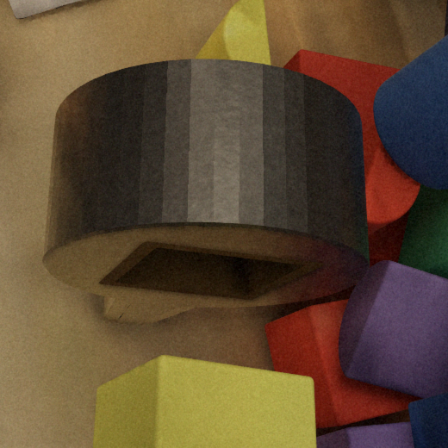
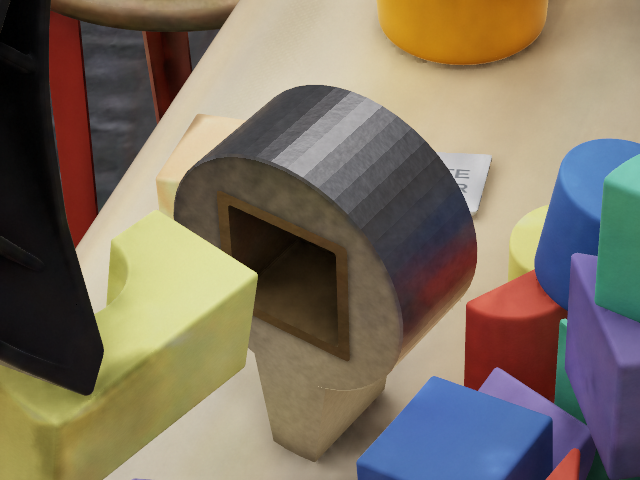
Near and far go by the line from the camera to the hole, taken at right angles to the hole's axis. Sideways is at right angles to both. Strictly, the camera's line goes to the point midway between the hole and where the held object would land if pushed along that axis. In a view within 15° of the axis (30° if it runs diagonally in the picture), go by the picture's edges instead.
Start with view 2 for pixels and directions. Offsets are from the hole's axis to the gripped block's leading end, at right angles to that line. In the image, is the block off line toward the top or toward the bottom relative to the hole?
Toward the top

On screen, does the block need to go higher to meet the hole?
No

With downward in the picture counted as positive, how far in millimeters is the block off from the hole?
-13 mm

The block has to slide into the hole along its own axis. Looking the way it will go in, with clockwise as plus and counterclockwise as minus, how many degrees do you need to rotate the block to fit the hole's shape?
-7°

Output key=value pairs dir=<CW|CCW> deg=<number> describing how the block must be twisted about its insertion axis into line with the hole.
dir=CCW deg=7

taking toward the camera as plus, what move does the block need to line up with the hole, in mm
-8 mm

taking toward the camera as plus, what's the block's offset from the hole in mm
+8 mm

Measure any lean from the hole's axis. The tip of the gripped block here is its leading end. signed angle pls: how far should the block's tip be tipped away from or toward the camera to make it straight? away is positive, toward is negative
-3°

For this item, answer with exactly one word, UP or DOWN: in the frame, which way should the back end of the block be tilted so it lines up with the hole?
DOWN

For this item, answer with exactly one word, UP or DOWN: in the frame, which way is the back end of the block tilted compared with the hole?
UP

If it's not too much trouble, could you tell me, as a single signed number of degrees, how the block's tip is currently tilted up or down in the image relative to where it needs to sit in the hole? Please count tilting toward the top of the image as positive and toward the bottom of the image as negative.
-5°
